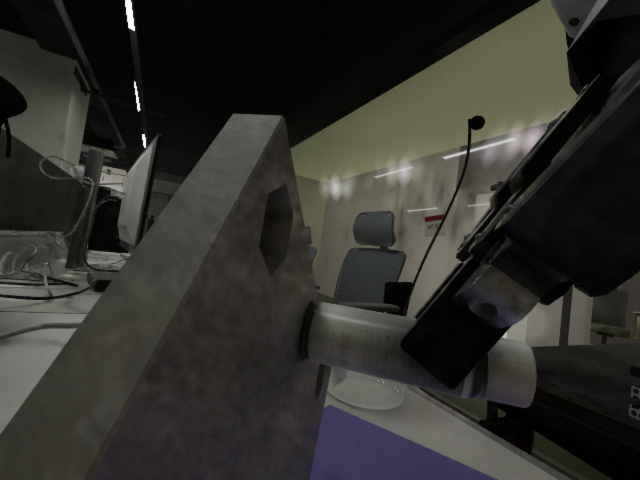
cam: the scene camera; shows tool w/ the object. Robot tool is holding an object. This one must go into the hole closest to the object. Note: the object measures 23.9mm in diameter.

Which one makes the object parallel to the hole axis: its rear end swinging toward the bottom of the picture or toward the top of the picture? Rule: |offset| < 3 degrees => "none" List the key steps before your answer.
Leading end at (311, 329)
50 mm back along its center line: (439, 356)
If it were straight, that would be at (438, 352)
The difference has a component of 3.4 px toward the bottom of the picture
At about 2.8 px/mm, that's 3.4 / 2.8 = 1.2 mm
Its rear end leans asin(1.2 / 50) = 1° that way, so its leading end points toward the top of the picture
So: none
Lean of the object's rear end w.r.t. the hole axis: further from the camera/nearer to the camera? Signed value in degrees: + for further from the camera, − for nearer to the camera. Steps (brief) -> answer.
If it were straight, the object would be seen about 79° from end-on
It's seen about 73° from end-on
Its rear end leans 79 - 73 = 6° nearer to the camera, so its leading end points further from the camera
So: -6
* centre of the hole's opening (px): (307, 330)
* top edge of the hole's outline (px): (312, 300)
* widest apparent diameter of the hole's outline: 63 px
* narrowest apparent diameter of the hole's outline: 12 px
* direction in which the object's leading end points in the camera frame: [-0.94, -0.11, 0.32]
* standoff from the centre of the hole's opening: 1.8 mm
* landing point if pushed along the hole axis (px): (307, 329)
